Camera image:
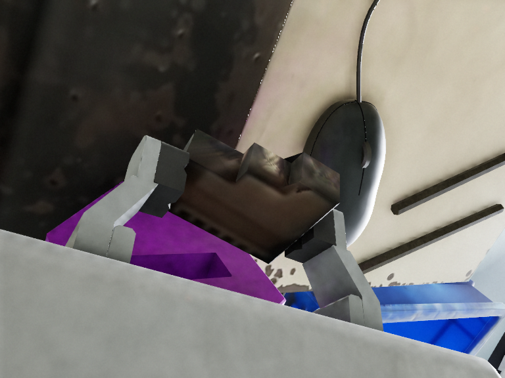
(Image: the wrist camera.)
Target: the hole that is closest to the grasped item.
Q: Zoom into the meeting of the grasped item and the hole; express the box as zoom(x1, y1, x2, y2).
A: zoom(30, 50, 330, 350)
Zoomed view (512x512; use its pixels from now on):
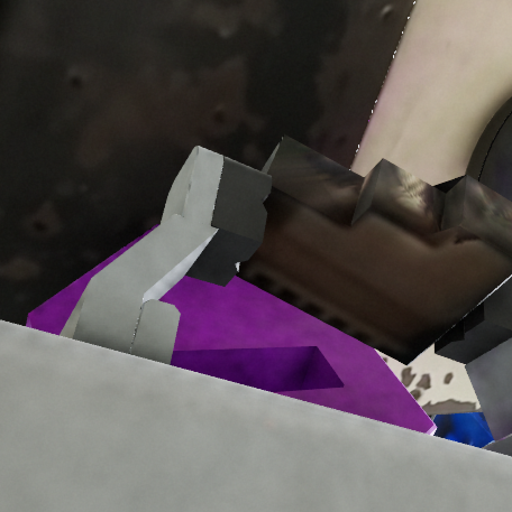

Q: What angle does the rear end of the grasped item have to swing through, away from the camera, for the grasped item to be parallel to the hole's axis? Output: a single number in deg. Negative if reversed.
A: 18.3

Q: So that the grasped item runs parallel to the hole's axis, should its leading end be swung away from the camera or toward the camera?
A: toward

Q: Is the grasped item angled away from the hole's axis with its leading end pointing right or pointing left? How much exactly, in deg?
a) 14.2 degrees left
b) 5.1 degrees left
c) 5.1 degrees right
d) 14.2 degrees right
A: a

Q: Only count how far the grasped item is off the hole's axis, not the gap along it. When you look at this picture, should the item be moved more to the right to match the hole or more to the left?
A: left

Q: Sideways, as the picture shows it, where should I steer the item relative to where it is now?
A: Further left

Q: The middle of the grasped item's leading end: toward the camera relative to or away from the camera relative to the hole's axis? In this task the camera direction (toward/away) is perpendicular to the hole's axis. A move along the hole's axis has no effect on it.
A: toward

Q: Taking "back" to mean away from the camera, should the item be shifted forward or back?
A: back

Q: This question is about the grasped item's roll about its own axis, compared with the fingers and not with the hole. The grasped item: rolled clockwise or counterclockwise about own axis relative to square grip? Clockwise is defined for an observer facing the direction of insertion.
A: clockwise

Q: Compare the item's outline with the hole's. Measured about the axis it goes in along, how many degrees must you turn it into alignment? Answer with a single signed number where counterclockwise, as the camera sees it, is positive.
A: +31.2 degrees

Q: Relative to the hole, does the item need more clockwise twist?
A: No.

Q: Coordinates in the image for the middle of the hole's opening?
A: [241, 370]

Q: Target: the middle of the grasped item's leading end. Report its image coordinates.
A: [319, 292]

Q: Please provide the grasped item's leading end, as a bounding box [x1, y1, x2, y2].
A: [209, 216, 415, 369]

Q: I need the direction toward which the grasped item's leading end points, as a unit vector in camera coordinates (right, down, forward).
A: [-0.52, 0.60, 0.61]

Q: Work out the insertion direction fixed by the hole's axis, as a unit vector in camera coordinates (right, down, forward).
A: [-0.33, 0.87, 0.38]

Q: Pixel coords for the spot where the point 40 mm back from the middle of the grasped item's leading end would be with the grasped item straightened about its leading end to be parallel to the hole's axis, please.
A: [379, 124]

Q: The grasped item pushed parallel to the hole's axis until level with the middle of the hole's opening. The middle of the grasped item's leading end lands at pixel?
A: [282, 396]

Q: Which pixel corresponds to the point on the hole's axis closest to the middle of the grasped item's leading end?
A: [275, 266]
